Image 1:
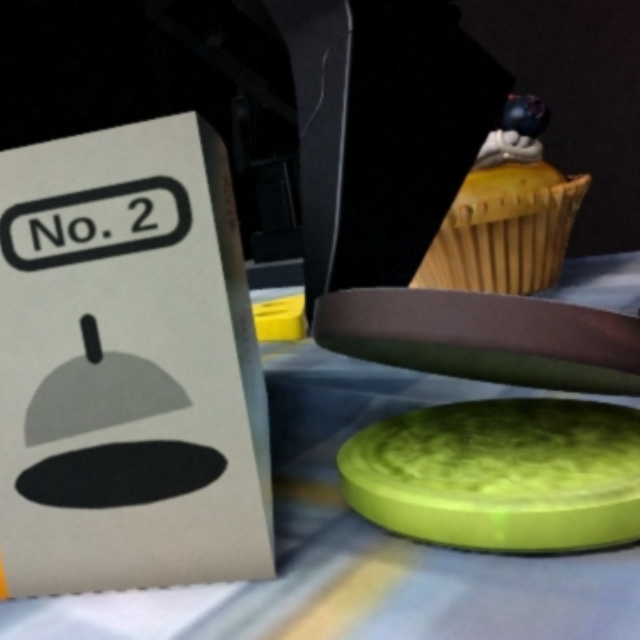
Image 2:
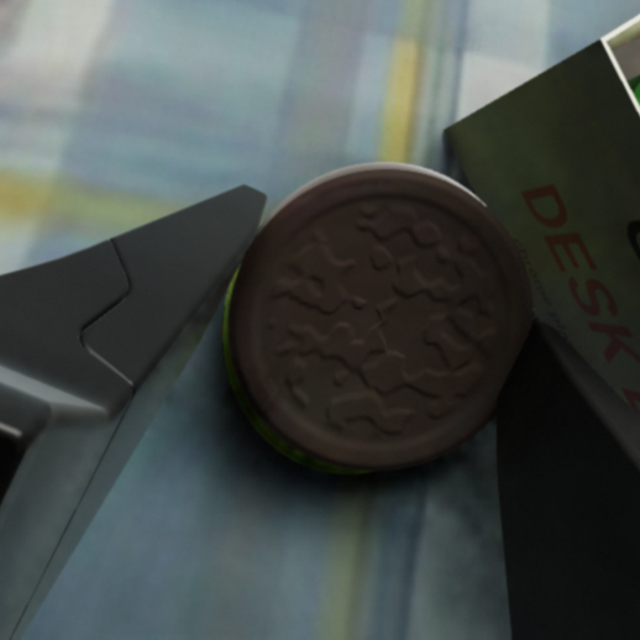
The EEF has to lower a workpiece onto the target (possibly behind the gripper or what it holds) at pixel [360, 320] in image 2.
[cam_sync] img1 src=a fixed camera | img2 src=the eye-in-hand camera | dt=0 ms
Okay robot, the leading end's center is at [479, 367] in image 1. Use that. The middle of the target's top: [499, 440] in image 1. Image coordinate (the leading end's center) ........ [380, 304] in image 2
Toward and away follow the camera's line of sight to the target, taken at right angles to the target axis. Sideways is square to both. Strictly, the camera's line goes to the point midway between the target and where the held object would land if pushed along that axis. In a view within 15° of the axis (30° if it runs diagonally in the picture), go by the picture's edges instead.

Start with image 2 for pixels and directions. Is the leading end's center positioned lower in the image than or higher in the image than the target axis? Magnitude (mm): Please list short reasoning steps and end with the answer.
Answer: Leading end at [380, 304], target at [360, 320]
Gap along the axis ≈ 11.1 mm
Pushed straight on, it lands at [363, 301]
Its miss has a component of 18.6 px toward the top of the picture
Scale that way ≈ 6.36 px/mm
Offset = 18.6 / 6.36 = 2.9 mm
So: Higher, 2.9 mm

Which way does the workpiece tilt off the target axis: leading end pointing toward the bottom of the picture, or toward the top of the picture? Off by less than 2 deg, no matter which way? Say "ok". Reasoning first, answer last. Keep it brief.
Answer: Leading end at [380, 304]
10 mm back along its center line: [387, 335]
If it were straight, that would be at [399, 306]
The difference has a component of 28.6 px toward the bottom of the picture
At about 7.73 px/mm, that's 28.6 / 7.73 = 3.7 mm
Its back end leans asin(3.7 / 10) = 22° that way, so its leading end points toward the top of the picture
So: Up

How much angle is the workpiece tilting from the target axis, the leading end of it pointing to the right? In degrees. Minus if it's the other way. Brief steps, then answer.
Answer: Leading end at [380, 304]
10 mm back along its center line: [387, 335]
If it were straight, that would be at [399, 306]
The difference has a component of 10.8 px to the left
At about 6.85 px/mm, that's 10.8 / 6.85 = 1.6 mm
Its back end leans asin(1.6 / 10) = 9° that way, so its leading end points to the right
So: 9
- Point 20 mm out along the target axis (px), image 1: [479, 299]
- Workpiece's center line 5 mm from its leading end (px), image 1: [484, 331]
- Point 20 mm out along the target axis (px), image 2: [393, 328]
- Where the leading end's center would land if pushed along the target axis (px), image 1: [491, 447]
